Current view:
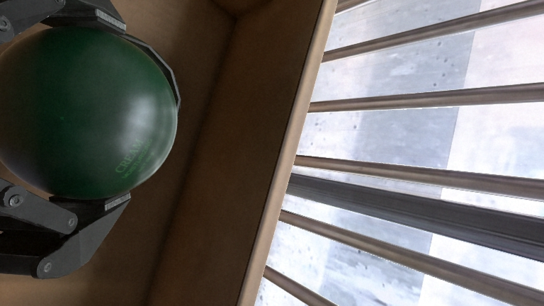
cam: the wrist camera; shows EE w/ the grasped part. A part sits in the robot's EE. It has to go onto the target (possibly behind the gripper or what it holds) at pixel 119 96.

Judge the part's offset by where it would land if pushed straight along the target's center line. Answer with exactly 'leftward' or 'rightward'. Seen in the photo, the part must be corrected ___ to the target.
rightward
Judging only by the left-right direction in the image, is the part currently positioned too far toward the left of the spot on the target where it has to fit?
Yes
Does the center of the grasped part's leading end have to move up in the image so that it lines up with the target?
Yes
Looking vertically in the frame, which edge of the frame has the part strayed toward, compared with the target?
The bottom edge
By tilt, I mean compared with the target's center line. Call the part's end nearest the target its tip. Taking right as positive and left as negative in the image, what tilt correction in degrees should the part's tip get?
-24.2°
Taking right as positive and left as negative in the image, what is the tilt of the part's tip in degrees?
24.2°
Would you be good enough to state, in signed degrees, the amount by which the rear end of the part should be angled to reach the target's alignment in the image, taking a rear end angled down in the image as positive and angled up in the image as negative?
-3.0°
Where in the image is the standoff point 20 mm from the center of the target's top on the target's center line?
[127, 93]
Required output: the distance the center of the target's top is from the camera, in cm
19.1 cm
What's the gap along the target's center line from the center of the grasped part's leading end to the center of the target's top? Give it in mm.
Hard to tell from nearly end-on: roughly 25 to 45 mm. A look from the side would settle it.
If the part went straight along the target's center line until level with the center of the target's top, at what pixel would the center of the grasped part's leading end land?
[83, 117]
